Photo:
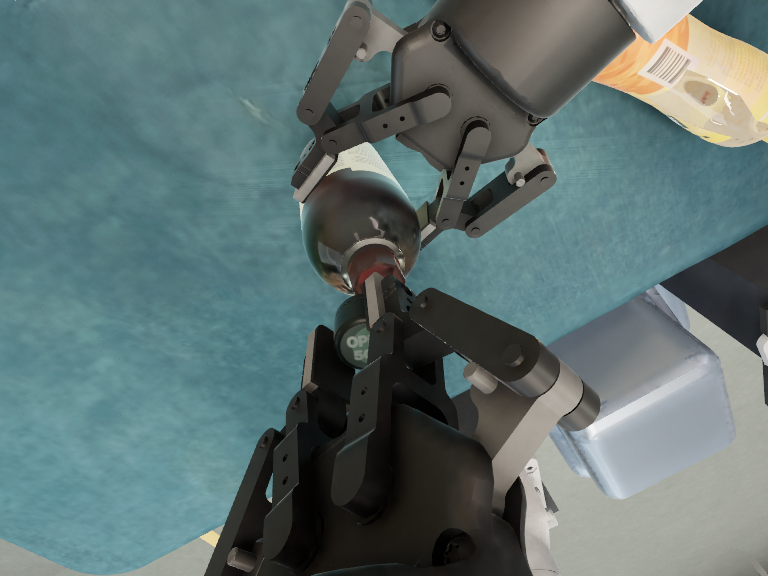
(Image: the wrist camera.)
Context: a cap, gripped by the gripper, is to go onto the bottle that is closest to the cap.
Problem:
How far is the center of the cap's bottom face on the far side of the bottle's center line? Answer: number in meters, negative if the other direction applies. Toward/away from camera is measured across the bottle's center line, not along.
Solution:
0.011
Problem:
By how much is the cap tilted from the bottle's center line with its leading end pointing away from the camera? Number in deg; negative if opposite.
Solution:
1
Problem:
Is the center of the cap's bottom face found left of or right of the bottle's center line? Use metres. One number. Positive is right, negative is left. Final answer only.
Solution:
-0.010
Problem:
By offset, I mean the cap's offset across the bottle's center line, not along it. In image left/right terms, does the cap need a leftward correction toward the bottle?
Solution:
No
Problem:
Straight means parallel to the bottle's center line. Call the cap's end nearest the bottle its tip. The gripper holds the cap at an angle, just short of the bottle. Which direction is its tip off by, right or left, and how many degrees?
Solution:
Right, 6 degrees
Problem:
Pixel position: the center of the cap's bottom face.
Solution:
(367, 320)
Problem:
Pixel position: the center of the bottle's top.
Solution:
(379, 285)
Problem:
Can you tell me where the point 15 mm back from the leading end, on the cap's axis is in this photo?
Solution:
(368, 340)
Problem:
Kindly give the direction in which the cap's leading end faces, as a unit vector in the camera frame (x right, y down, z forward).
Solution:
[-0.08, -0.51, 0.86]
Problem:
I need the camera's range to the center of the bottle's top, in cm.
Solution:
20.8 cm
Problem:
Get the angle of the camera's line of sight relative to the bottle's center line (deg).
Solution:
32°
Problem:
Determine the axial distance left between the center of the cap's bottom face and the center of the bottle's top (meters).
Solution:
0.008 m
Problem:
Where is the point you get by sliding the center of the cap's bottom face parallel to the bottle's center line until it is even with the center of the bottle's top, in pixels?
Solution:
(364, 310)
